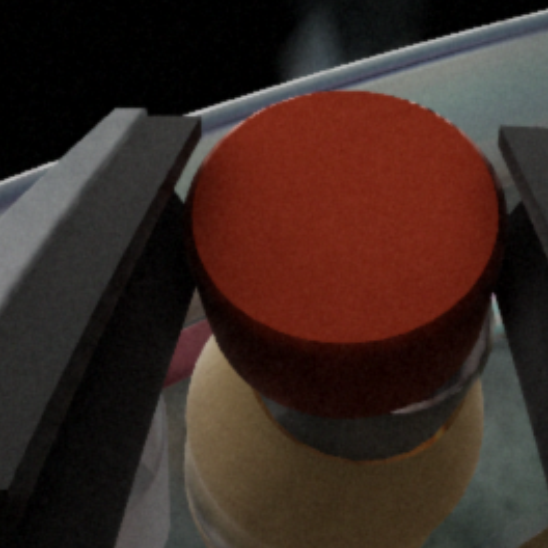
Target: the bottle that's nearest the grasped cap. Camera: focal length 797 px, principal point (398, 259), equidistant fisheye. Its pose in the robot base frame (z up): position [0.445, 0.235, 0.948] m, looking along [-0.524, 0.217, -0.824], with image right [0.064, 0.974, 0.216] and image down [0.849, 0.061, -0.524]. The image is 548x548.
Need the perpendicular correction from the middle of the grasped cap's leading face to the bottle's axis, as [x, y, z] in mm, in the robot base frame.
[0.4, 5.7, 0.0]

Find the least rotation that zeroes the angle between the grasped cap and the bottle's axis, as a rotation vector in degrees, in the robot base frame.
[-10, -1, 0]

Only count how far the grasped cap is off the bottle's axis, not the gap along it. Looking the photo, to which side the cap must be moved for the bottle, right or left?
Right

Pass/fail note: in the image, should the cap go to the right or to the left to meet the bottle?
To the right

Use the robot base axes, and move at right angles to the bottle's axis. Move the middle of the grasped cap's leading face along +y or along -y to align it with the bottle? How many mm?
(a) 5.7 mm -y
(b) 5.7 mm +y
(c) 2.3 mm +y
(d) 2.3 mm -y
b

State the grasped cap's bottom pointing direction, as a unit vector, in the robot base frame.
[-0.01, 0.17, -0.99]

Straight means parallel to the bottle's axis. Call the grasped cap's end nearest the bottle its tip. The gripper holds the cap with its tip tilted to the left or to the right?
The tip is tilted to the right.

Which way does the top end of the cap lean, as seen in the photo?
Left

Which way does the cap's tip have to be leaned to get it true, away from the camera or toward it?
Toward

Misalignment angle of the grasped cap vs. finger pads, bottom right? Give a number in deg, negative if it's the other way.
1.3

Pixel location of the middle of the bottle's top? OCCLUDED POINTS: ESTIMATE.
(379, 306)

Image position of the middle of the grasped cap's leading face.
(346, 285)

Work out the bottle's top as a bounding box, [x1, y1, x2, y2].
[256, 206, 495, 421]

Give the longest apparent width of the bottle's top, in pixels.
241

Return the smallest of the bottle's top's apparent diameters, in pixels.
208

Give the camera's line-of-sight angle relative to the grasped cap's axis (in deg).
29.4

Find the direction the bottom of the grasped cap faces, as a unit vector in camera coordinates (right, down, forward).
[-0.05, 0.52, 0.85]

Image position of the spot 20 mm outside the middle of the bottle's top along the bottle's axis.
(410, 231)

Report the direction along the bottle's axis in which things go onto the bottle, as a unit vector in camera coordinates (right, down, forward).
[-0.22, 0.52, 0.82]

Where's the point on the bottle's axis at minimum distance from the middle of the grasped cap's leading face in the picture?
(386, 289)

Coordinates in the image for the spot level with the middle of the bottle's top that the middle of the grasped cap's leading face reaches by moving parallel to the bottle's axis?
(340, 302)
